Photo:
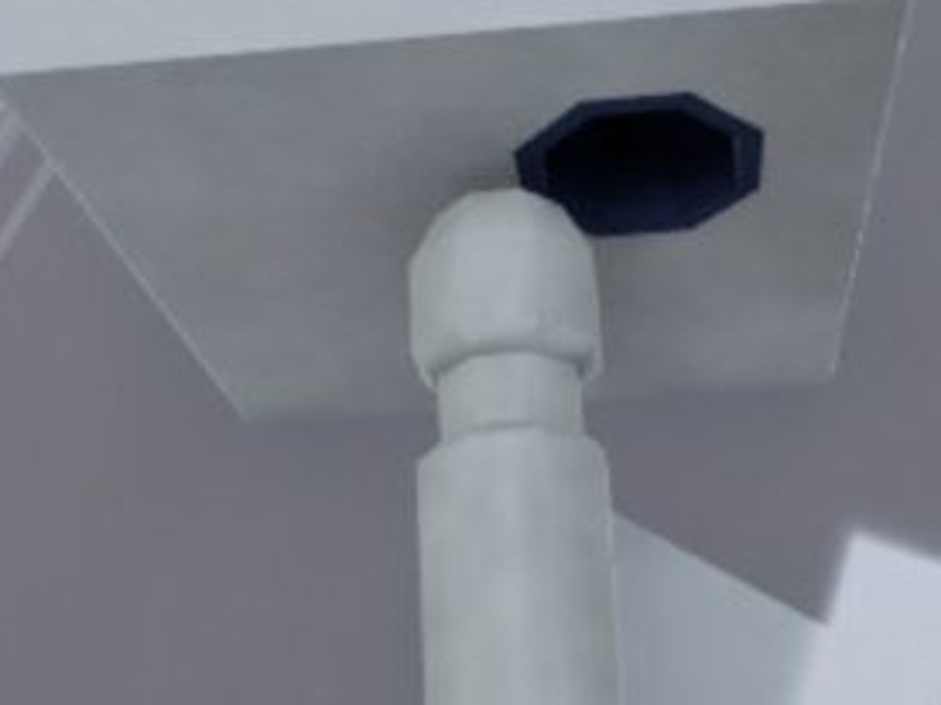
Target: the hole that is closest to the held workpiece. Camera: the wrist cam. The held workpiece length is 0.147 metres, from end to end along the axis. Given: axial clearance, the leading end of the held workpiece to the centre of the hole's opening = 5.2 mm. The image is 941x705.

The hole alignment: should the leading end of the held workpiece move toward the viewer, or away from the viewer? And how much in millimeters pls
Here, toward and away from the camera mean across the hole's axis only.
Away, 3 mm
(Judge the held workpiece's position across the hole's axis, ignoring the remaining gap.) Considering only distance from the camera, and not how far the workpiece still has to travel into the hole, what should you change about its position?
Move it farther from the camera
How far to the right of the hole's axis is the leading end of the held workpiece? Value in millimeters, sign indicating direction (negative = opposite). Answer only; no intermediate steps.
-10
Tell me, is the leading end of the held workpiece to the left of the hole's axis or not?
Yes
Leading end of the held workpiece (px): [501, 220]
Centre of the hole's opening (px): [639, 170]
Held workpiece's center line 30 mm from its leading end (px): [523, 653]
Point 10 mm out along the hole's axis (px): [646, 302]
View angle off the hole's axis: 58°
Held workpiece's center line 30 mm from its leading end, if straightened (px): [514, 652]
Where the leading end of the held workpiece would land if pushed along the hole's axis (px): [500, 151]
